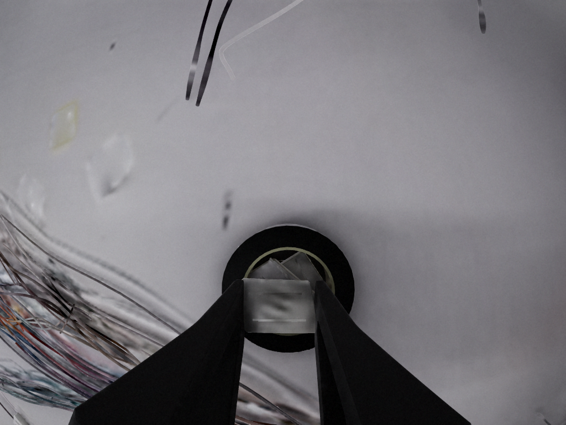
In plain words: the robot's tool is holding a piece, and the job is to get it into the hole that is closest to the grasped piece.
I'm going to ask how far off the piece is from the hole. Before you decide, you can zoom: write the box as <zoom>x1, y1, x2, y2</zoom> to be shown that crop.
<zoom>170, 215, 380, 425</zoom>
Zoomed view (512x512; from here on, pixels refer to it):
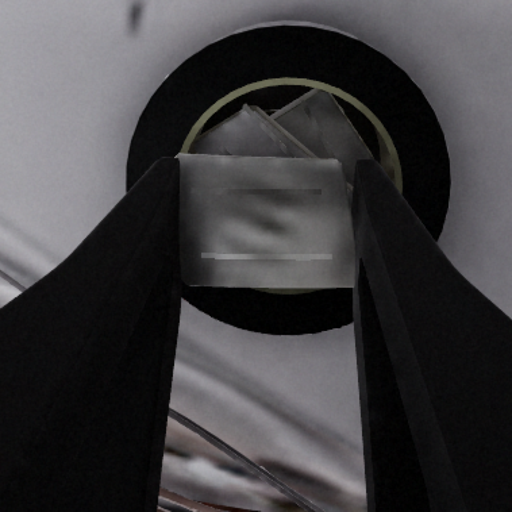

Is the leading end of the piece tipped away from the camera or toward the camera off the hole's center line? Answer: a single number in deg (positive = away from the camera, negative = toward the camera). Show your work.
If it were straight, the piece would be seen about 18° from end-on
It's seen about 5° from end-on
Its tail end leans 18 - 5 = 13° toward the camera, so its leading end points away from the camera
So: 13

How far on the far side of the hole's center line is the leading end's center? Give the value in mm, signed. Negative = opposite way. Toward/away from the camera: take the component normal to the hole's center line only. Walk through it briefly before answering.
Leading end at (268, 217), hole at (288, 190)
Gap along the axis ≈ 7.7 mm
Pushed straight in, it lands at (270, 203)
Its miss has a component of 13.8 px away from the camera
Scale that way ≈ 5.49 px/mm
Offset = 13.8 / 5.49 = 2.5 mm
So: 2.5

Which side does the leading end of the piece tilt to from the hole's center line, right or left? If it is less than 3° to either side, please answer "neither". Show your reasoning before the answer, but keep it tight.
Leading end at (268, 217)
10 mm back along its center line: (266, 223)
If it were straight, that would be at (267, 238)
The difference has a component of 1.2 px left
At about 6.76 px/mm, that's 1.2 / 6.76 = 0.2 mm
Its tail end leans asin(0.2 / 10) = 1° that way, so its leading end points right
So: neither
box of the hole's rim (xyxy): [182, 84, 395, 287]
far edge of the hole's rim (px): (283, 289)
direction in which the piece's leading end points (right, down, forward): [0.03, 0.23, 0.97]
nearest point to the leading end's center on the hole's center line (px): (288, 203)
